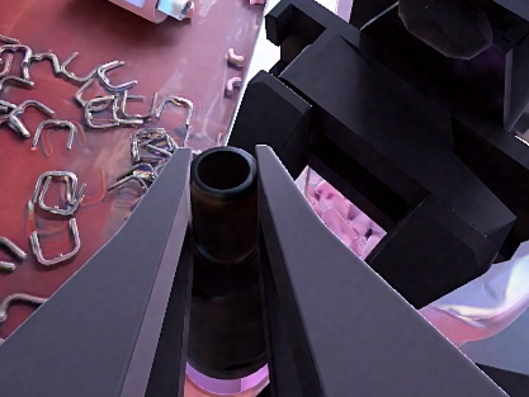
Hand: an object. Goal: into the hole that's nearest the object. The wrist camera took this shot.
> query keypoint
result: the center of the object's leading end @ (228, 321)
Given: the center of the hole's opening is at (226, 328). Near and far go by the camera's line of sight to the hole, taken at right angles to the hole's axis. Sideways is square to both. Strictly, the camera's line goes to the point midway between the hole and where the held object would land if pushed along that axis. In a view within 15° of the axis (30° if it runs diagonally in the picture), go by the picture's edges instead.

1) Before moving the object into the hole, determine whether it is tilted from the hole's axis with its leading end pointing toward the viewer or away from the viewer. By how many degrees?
toward, 8 degrees

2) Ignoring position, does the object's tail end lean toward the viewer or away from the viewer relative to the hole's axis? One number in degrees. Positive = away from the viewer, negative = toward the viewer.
8

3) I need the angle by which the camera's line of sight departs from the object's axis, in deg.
30 degrees

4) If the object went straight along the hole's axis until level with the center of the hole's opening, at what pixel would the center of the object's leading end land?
(225, 327)
